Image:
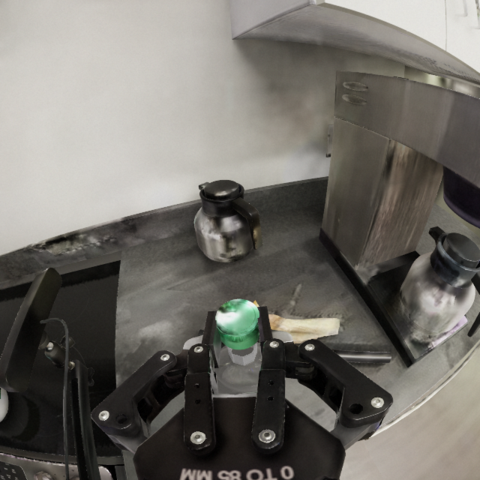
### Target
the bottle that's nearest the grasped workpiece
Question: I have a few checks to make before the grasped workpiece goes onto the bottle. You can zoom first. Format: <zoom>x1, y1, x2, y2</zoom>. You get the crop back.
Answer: <zoom>200, 280, 300, 380</zoom>
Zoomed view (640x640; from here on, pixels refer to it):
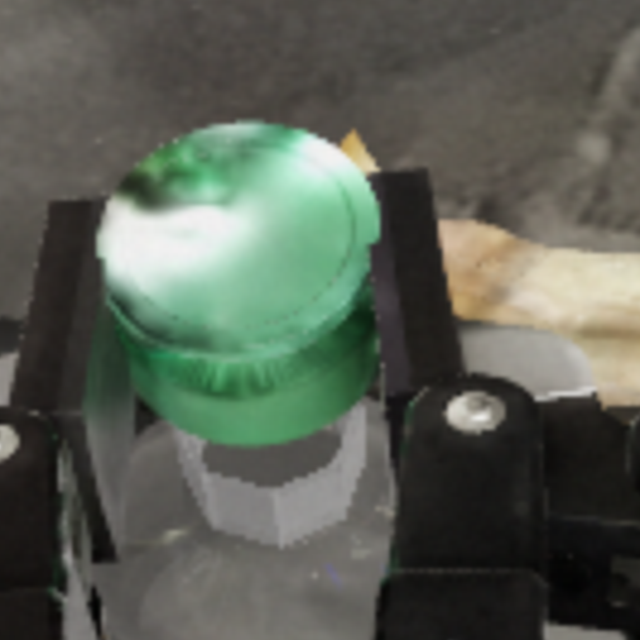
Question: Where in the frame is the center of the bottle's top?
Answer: (268, 415)
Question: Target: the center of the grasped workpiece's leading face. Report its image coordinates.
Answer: (256, 330)
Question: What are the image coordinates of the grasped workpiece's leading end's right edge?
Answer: (392, 310)
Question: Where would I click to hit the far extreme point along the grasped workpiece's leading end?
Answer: (244, 223)
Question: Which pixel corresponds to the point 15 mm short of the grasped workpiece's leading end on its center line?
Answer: (240, 256)
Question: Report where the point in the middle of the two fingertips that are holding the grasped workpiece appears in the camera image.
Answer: (249, 254)
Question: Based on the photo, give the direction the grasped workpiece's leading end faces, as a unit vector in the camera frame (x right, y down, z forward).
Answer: [0.11, 0.79, 0.60]
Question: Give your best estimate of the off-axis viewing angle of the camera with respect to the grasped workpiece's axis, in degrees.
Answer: 32.3 degrees
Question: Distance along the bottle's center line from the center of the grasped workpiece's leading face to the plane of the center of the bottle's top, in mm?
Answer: 33 mm
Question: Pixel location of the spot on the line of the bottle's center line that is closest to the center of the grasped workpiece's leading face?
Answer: (253, 285)
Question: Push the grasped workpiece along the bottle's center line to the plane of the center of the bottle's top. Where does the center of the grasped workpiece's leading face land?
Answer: (270, 455)
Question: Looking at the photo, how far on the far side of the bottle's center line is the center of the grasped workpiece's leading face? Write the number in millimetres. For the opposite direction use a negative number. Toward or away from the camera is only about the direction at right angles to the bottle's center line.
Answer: -6
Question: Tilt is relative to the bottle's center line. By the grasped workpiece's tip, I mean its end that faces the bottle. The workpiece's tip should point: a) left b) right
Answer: a
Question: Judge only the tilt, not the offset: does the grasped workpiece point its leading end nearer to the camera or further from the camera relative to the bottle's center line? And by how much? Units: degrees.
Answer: nearer, 1.4 degrees
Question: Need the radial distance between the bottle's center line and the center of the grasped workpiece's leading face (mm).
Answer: 6 mm
